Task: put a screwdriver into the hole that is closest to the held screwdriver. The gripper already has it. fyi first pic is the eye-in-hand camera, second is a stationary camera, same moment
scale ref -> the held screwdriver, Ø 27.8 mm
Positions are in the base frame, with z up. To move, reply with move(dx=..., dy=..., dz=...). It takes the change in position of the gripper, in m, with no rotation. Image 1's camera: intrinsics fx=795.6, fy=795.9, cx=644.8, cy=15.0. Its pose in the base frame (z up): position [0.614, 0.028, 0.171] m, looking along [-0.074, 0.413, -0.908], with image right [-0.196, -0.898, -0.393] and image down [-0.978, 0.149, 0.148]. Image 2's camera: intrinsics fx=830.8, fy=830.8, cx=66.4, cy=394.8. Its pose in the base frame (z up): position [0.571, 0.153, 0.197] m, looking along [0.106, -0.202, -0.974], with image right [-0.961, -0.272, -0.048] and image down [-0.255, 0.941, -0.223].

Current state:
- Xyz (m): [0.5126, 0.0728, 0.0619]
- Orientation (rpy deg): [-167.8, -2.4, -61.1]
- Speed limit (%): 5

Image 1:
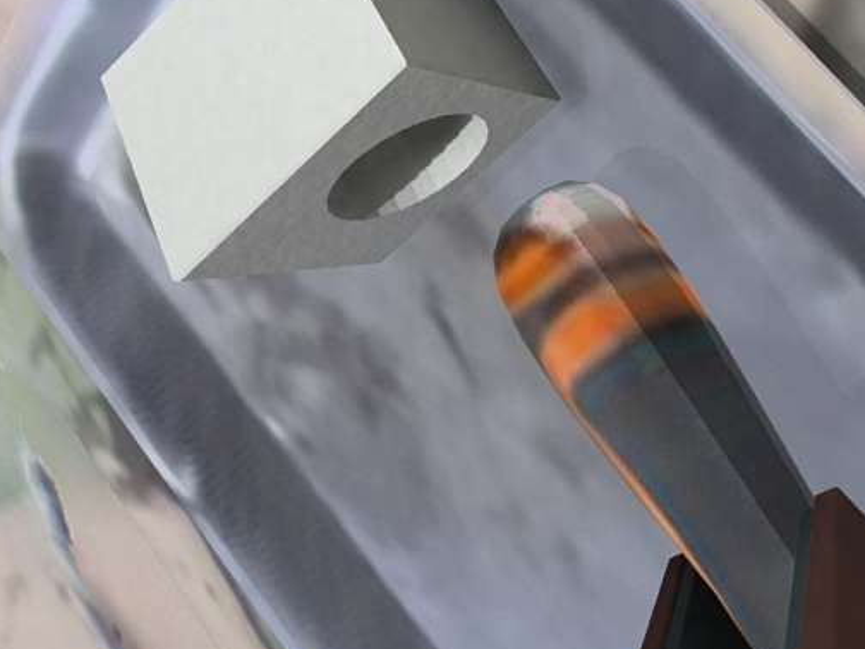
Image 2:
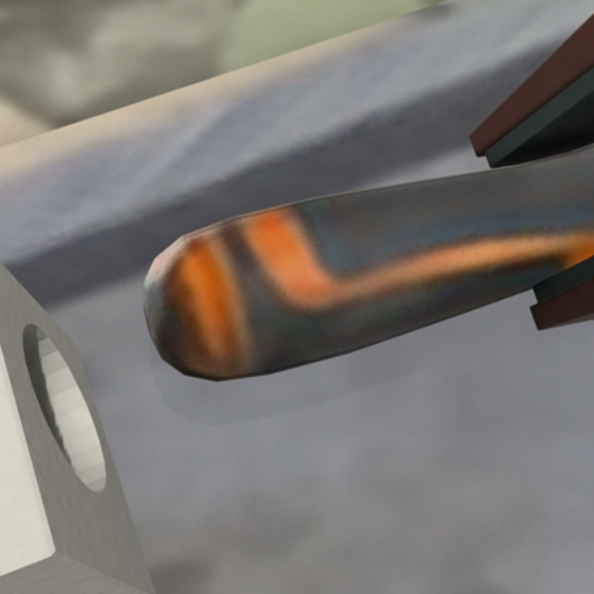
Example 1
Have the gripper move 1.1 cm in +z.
move(dx=0.0000, dy=0.0000, dz=0.0110)
